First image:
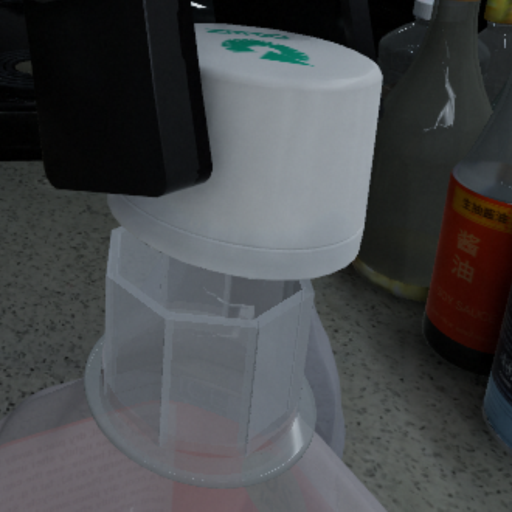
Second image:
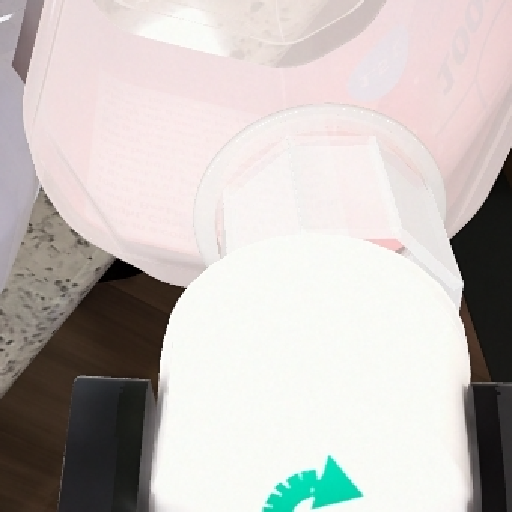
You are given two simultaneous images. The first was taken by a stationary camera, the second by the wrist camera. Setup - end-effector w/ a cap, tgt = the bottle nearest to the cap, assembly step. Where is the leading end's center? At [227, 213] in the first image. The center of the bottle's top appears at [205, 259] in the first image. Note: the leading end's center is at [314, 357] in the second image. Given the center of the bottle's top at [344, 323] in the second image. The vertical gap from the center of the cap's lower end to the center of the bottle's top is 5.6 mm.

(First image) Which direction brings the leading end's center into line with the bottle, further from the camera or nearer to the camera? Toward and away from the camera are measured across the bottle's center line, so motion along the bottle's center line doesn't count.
nearer
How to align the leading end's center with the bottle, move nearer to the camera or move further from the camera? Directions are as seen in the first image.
nearer
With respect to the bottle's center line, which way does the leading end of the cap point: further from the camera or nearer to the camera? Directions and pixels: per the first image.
nearer
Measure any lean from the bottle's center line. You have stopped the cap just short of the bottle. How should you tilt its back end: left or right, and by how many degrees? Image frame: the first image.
Left, 4°
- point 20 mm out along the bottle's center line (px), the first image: [215, 123]
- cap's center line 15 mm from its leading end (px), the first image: [243, 109]
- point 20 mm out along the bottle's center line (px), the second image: [369, 452]
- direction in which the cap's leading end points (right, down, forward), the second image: [0.03, -0.54, 0.84]
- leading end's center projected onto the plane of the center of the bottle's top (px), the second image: [309, 324]
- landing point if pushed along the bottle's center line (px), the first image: [224, 249]
